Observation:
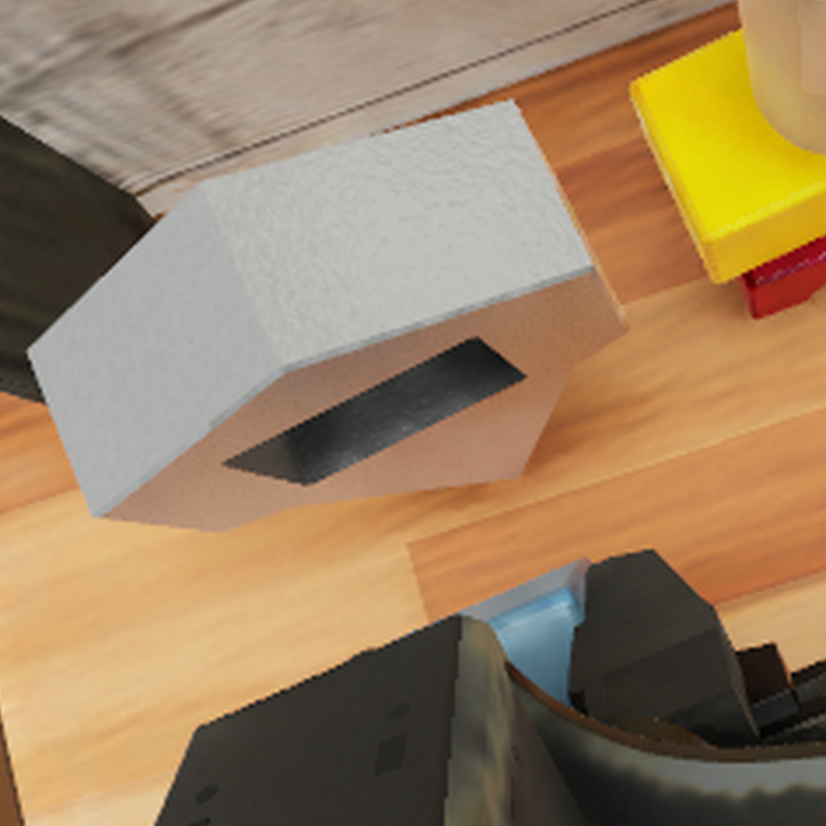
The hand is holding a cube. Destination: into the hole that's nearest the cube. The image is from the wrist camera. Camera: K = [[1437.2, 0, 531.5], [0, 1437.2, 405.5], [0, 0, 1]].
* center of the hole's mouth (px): (384, 417)
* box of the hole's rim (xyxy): [216, 334, 528, 486]
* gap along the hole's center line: 26.7 mm
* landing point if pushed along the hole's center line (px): (388, 426)
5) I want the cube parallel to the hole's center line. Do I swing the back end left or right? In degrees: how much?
0.4 degrees left
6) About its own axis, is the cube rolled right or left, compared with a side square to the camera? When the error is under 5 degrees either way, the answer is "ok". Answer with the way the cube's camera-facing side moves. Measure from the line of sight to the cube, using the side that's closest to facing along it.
left
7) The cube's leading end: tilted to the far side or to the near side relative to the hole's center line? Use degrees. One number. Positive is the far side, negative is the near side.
-10.5
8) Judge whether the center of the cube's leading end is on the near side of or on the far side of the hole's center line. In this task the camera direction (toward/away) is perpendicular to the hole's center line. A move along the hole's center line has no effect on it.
far side
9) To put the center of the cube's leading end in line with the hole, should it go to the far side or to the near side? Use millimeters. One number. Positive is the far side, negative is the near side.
-4.9
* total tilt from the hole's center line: 10.5 degrees
